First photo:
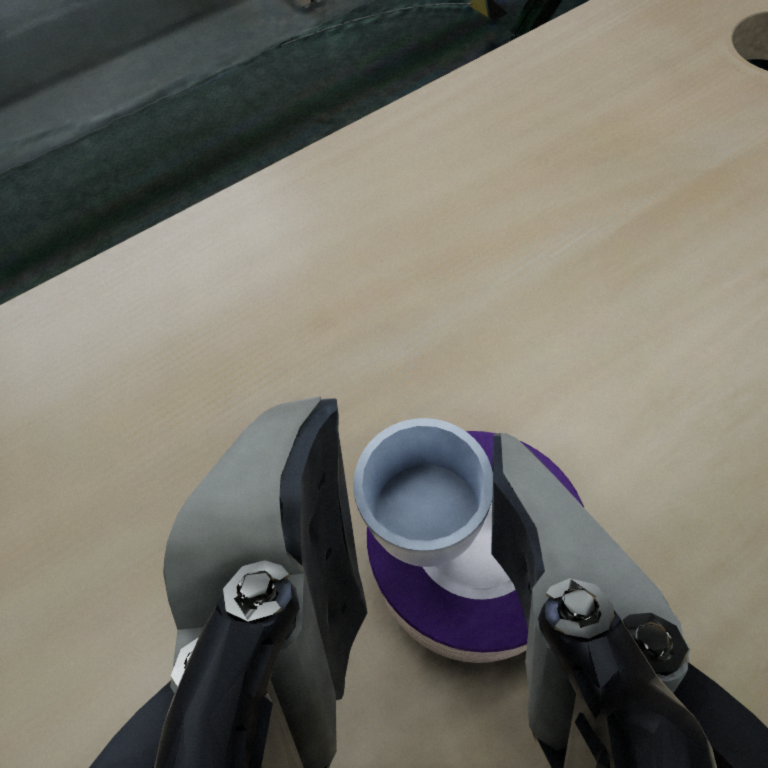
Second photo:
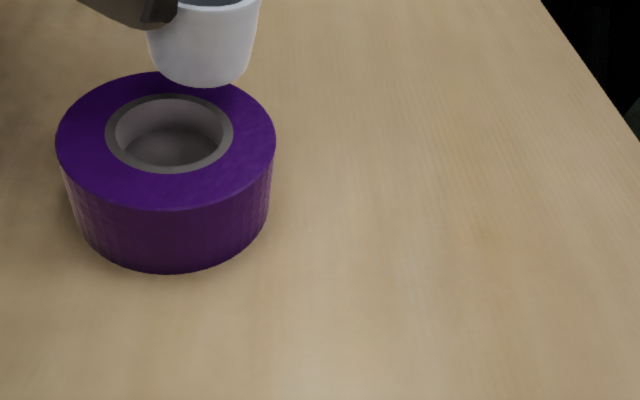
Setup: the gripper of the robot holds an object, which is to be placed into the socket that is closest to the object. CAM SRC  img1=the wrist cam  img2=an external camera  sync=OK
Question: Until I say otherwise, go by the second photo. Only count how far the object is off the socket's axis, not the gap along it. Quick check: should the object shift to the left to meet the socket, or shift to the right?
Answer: It should shift to the left.

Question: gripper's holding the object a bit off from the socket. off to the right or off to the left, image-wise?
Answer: to the right

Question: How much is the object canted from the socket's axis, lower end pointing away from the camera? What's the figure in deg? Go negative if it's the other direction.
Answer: 1

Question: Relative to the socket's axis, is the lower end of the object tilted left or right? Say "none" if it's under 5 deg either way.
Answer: none

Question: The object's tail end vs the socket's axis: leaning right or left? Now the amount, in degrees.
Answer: 1 deg right

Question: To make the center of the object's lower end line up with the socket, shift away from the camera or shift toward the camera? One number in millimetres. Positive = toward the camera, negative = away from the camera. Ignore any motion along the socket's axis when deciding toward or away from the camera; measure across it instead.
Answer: 9.6

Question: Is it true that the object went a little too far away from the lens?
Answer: Yes

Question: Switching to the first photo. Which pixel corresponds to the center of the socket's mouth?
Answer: [477, 531]

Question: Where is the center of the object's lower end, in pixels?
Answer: [425, 515]

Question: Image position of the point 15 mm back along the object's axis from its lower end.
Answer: [424, 493]

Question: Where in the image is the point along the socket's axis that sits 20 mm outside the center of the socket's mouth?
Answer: [481, 507]

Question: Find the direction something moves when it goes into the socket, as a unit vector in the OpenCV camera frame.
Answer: [0.08, 0.48, 0.87]

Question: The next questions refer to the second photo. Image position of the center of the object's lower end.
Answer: [200, 62]

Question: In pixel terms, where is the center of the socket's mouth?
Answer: [170, 130]

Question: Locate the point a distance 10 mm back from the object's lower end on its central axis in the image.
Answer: [200, 28]

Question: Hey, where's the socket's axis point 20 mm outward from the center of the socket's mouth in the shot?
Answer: [165, 67]

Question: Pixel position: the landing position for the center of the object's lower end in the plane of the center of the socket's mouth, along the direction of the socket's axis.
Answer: [201, 108]

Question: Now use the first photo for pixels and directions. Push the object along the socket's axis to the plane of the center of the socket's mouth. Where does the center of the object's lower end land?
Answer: [427, 533]

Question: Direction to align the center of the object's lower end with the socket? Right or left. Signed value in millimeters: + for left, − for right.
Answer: -12.8

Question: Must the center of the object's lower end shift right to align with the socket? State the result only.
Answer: yes

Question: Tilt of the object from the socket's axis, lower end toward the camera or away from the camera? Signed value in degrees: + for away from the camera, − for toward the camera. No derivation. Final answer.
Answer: -1
